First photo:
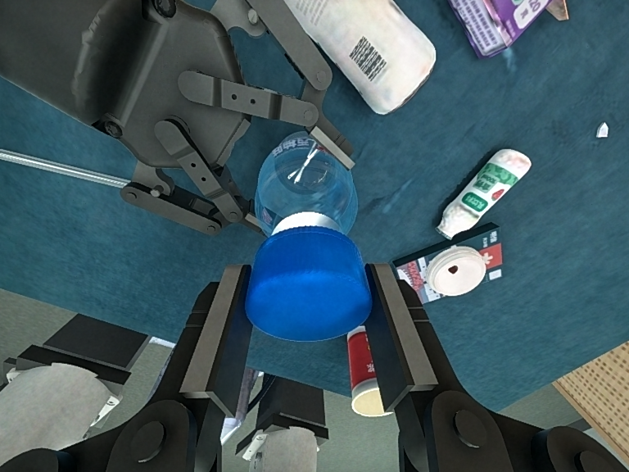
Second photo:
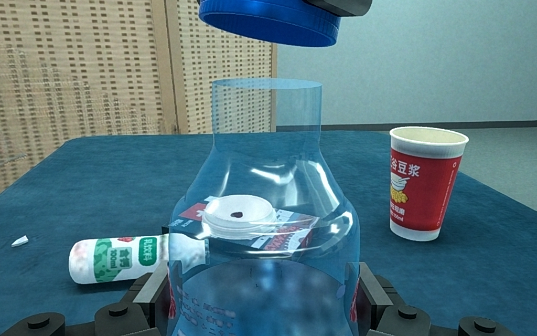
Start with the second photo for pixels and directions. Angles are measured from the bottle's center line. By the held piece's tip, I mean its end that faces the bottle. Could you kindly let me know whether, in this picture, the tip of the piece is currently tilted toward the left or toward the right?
The tip is tilted toward the left.

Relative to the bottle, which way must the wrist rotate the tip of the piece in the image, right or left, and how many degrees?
Right, 9 degrees

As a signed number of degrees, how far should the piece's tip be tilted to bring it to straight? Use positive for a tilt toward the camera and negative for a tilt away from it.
-8°

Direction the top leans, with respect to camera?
Away from the camera.
